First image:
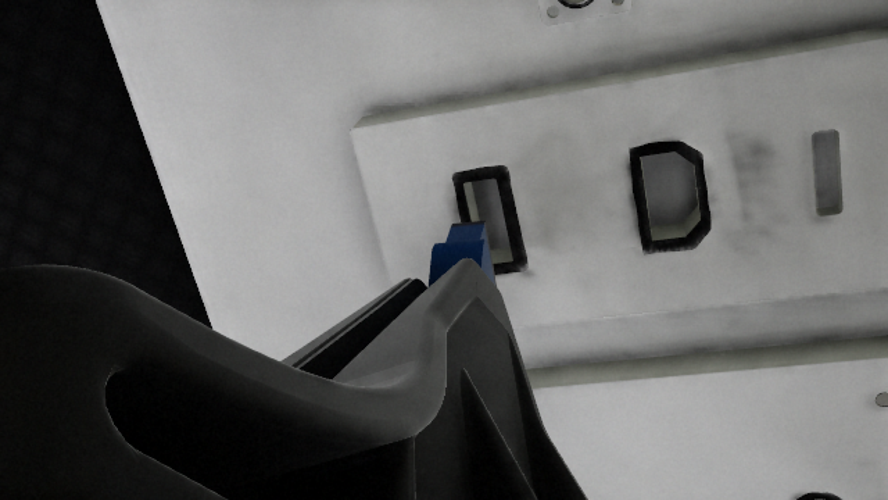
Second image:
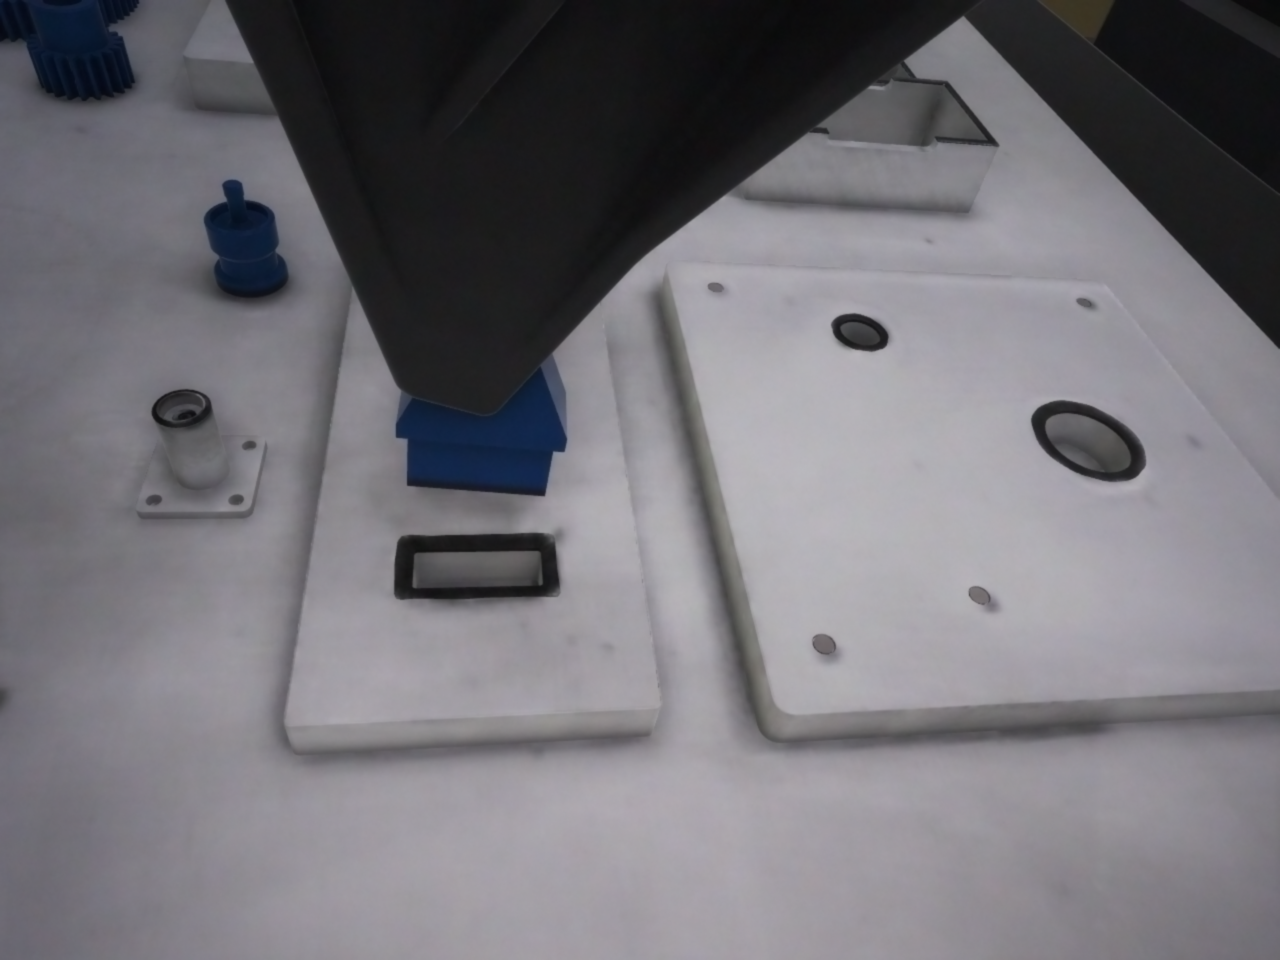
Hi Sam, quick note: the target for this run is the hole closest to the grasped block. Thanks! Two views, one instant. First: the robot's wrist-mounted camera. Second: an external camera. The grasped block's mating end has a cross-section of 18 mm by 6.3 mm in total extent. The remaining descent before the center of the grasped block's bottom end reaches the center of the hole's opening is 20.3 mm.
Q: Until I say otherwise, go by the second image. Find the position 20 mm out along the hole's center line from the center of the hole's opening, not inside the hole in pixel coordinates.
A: (478, 478)
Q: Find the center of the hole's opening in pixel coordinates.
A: (478, 567)
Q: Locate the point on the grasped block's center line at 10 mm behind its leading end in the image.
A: (483, 420)
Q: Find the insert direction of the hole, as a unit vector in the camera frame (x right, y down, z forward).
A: [-0.13, 0.67, 0.73]
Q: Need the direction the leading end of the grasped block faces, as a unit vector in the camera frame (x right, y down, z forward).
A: [-0.20, 0.67, 0.71]
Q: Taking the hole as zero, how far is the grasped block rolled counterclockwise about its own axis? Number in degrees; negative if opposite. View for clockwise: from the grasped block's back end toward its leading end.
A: -3
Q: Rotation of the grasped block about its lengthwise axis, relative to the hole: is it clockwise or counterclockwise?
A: clockwise
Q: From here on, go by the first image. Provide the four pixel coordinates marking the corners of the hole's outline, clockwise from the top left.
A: (461, 183), (496, 178), (514, 263), (480, 267)
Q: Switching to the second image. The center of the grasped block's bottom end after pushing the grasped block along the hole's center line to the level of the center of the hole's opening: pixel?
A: (478, 564)
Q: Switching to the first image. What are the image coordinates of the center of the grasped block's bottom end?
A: (476, 264)
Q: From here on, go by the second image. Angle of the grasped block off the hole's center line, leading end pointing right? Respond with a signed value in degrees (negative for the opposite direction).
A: -4
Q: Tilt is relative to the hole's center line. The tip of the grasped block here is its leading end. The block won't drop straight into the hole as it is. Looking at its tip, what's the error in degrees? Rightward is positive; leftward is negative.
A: -4°
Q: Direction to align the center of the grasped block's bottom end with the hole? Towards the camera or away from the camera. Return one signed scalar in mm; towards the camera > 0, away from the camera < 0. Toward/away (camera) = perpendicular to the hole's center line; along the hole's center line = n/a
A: 1
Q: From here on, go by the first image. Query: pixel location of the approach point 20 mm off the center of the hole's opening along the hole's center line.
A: (473, 264)
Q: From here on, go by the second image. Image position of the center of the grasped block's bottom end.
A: (478, 473)
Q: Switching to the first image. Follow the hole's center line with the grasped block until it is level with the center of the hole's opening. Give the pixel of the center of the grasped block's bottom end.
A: (490, 223)
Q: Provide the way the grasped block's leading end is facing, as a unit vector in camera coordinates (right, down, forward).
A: [0.16, -0.47, 0.87]
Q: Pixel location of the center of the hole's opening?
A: (488, 223)
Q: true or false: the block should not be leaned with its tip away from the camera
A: false
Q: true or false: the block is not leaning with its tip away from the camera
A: true
